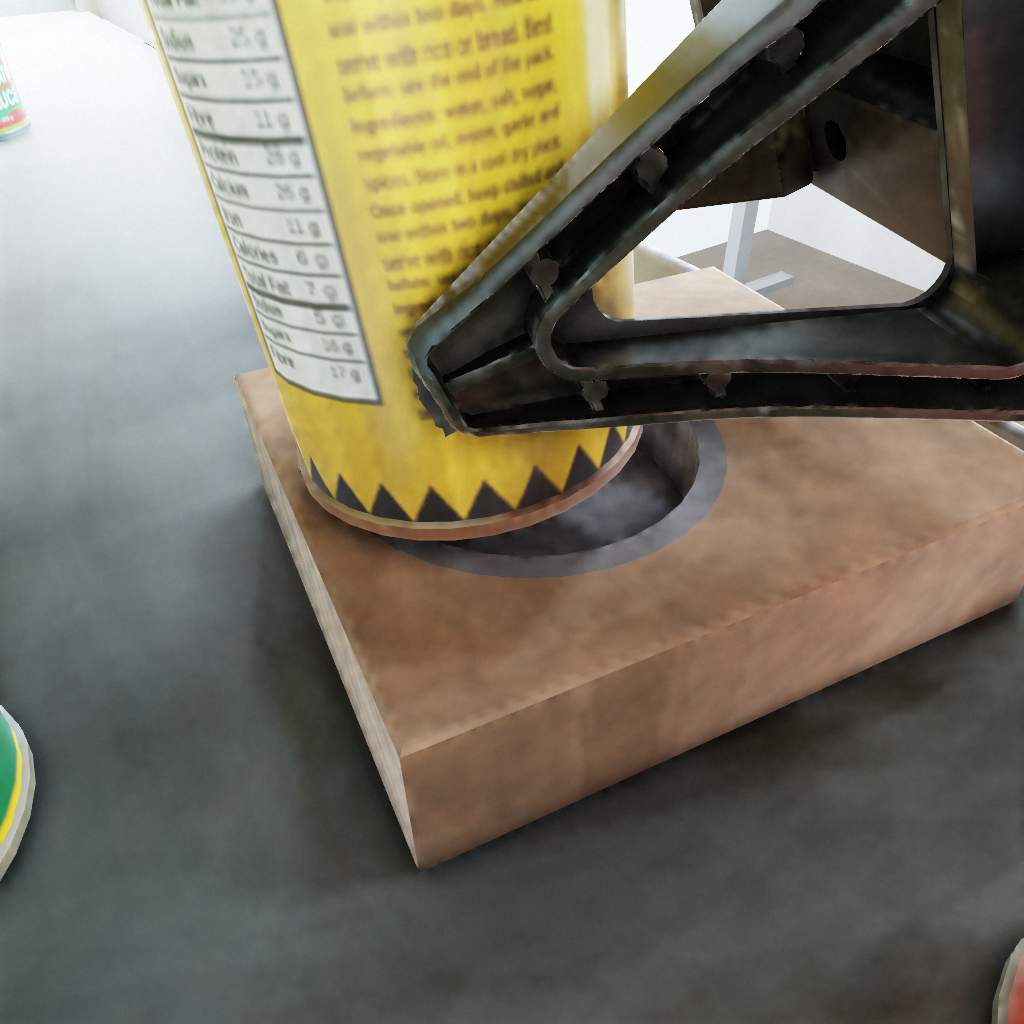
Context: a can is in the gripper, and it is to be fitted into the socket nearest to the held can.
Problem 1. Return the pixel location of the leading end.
(470, 428)
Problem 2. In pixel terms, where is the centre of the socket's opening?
(528, 442)
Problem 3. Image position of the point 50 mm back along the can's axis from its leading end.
(405, 79)
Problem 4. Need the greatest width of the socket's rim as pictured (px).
340 px
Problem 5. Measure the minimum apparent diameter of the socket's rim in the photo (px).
196 px
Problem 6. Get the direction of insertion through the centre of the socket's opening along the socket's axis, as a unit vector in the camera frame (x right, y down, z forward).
[0.01, 0.77, 0.64]
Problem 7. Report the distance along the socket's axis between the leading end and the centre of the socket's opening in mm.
4.5 mm
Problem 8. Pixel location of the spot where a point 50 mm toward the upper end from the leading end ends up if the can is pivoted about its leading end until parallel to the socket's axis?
(451, 75)
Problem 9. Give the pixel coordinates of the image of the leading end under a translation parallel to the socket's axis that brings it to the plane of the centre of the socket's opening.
(472, 451)
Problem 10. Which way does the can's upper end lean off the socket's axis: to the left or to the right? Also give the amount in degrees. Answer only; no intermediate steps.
Left, 6°
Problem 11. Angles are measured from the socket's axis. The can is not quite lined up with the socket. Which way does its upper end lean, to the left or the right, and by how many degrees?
To the left, 6°
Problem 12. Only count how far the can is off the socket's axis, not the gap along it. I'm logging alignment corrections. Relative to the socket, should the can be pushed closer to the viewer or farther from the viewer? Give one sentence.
It should be pushed farther from the viewer.
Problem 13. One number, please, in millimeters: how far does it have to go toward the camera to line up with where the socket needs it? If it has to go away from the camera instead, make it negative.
-2.3 mm
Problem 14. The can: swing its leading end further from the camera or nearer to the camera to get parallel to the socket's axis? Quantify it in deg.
0°
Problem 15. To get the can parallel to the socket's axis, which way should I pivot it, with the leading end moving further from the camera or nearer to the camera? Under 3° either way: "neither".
neither
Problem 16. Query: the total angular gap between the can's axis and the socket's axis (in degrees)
6°
